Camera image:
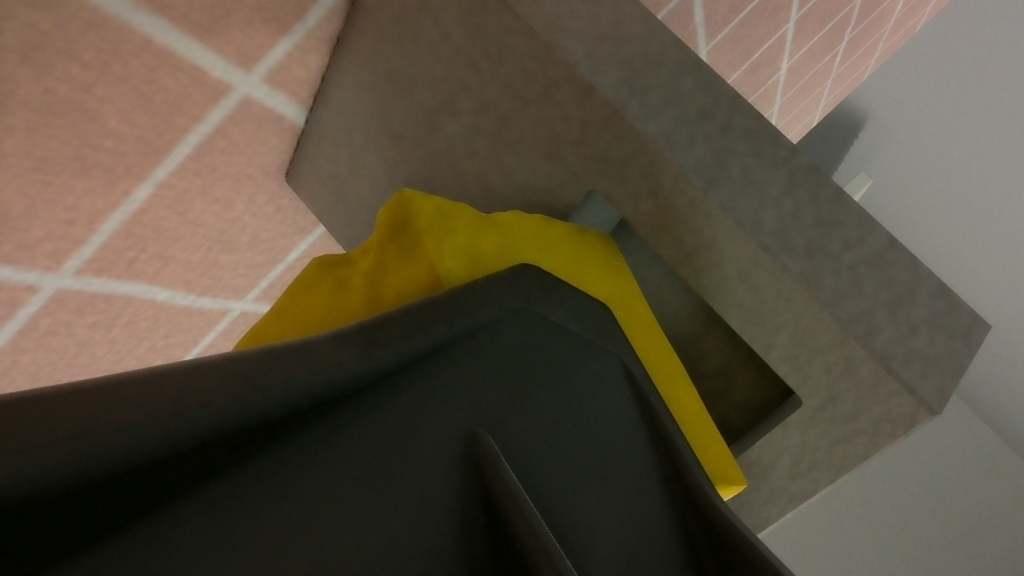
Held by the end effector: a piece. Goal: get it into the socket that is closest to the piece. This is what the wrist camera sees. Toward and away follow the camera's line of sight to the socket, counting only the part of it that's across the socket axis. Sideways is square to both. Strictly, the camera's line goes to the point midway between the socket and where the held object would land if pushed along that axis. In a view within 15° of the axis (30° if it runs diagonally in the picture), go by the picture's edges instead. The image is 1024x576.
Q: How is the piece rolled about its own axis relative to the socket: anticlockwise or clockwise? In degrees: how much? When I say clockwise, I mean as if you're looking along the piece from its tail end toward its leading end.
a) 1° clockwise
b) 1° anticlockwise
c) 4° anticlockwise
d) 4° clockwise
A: d
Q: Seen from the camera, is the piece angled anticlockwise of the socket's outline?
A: No
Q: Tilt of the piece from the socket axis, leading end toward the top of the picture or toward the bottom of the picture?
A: down
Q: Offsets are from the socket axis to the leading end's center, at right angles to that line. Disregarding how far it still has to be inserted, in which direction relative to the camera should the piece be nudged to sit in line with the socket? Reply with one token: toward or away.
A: toward
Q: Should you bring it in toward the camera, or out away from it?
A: In toward the camera
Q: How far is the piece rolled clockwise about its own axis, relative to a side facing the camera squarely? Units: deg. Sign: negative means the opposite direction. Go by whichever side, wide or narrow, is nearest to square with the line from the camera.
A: -32
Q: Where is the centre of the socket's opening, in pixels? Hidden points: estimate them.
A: (616, 372)
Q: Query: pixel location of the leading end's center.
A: (574, 425)
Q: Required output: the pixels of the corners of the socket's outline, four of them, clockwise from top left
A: (592, 185), (805, 403), (637, 537), (473, 349)
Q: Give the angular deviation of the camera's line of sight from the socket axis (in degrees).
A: 41
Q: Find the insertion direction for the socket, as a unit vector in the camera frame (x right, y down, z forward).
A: [0.61, -0.32, 0.72]
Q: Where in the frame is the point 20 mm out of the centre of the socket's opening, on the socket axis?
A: (522, 442)
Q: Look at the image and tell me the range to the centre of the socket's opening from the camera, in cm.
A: 11.0 cm
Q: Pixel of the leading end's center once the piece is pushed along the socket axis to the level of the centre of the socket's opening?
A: (617, 392)
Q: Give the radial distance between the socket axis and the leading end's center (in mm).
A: 2.8
